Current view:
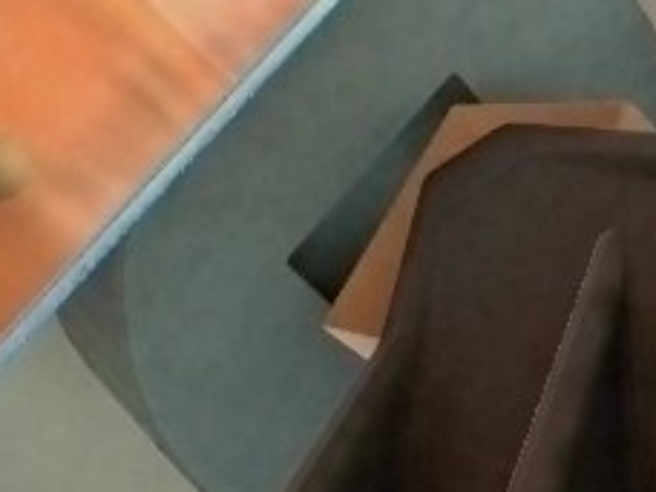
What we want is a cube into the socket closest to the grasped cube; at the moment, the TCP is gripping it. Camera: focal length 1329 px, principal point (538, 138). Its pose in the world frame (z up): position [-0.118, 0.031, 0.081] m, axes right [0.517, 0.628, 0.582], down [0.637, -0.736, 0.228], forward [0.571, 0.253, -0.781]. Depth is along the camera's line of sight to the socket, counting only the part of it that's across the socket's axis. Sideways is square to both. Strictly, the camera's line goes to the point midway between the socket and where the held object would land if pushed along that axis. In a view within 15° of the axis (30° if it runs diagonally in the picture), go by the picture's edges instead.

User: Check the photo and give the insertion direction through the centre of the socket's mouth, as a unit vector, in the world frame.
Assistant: [0.00, 0.00, -1.00]
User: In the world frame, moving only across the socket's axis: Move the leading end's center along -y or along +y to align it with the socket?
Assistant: +y
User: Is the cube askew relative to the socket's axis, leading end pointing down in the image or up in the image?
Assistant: Down
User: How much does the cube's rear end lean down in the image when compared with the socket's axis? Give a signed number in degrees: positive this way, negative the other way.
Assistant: -12
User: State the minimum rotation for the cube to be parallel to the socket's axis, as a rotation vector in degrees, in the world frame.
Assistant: [11, 7, 0]
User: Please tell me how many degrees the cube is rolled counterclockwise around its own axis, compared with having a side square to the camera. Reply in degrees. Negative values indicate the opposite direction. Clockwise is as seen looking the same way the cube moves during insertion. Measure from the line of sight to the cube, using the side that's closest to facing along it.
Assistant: -25
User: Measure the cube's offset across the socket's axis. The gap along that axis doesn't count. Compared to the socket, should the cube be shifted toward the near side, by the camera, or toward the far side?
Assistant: Toward the far side, 1.6 mm.
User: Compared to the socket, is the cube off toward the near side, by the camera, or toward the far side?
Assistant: Toward the near side, 1.6 mm.
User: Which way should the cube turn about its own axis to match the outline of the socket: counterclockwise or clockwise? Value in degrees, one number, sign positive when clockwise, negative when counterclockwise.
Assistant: +5
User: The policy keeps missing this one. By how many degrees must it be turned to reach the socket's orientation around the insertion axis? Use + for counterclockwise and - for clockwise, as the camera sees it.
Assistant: -5°
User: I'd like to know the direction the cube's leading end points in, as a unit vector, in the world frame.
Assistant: [0.12, -0.19, -0.97]
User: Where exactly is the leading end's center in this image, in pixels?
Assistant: (476, 281)
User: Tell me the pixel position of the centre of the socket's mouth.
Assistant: (444, 241)
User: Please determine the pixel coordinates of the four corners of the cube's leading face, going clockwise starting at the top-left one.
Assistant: (452, 102), (610, 244), (500, 455), (318, 325)
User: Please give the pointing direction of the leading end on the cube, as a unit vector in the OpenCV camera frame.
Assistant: [-0.63, -0.01, 0.78]
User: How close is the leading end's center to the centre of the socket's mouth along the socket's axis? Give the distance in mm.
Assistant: 11.3 mm
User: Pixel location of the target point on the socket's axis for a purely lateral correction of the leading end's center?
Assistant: (495, 269)
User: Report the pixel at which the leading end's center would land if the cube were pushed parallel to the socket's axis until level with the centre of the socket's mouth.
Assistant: (425, 253)
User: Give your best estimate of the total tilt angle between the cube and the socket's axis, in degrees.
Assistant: 13°
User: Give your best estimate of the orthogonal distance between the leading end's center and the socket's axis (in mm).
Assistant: 2.8 mm
